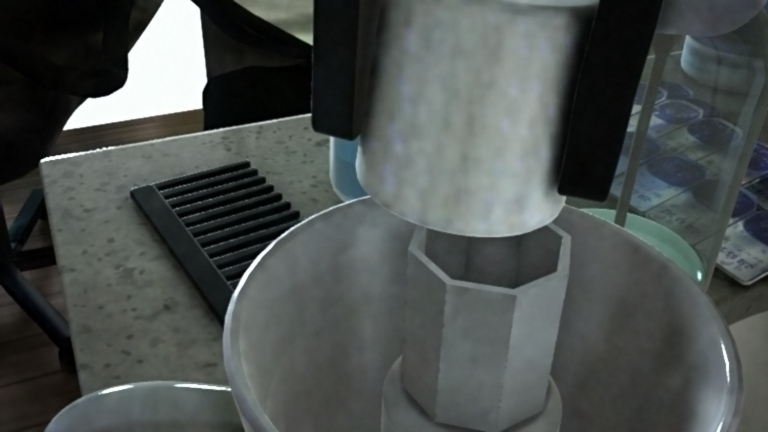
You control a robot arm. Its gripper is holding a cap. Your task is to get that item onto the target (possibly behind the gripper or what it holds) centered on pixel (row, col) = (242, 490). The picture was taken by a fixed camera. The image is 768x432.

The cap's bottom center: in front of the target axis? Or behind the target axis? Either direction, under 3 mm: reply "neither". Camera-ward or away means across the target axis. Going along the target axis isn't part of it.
neither
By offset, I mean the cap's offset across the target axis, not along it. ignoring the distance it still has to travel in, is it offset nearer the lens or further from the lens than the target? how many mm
nearer the lens, 1.1 mm
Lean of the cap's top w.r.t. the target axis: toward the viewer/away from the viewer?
Away
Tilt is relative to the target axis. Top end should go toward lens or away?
toward
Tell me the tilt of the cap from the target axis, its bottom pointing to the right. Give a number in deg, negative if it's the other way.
-5
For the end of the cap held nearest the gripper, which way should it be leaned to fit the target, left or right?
left
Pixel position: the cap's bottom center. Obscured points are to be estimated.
(457, 189)
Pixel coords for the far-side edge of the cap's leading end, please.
(463, 150)
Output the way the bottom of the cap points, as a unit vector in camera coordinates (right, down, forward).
[-0.13, 0.87, 0.47]
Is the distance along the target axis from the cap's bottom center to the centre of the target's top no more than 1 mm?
No
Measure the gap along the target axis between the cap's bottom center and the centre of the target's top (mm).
10.7 mm
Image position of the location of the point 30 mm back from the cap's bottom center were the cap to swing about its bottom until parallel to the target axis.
(473, 11)
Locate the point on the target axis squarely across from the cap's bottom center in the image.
(497, 189)
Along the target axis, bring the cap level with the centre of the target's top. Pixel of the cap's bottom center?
(453, 242)
